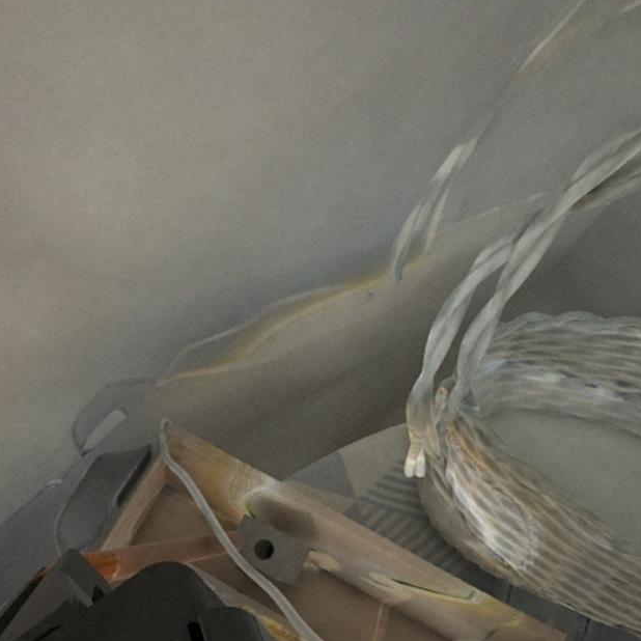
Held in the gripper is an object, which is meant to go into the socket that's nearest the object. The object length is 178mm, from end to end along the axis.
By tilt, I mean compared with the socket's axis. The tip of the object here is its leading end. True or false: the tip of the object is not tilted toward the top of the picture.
False
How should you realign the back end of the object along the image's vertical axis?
Tilt it up
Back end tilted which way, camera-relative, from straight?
Toward the camera.
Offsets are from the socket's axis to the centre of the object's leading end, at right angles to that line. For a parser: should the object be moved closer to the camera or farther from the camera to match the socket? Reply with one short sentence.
It should be moved closer to the camera.
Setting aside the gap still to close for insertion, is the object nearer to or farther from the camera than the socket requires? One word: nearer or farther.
farther
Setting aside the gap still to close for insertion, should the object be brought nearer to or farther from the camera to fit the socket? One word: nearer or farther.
nearer
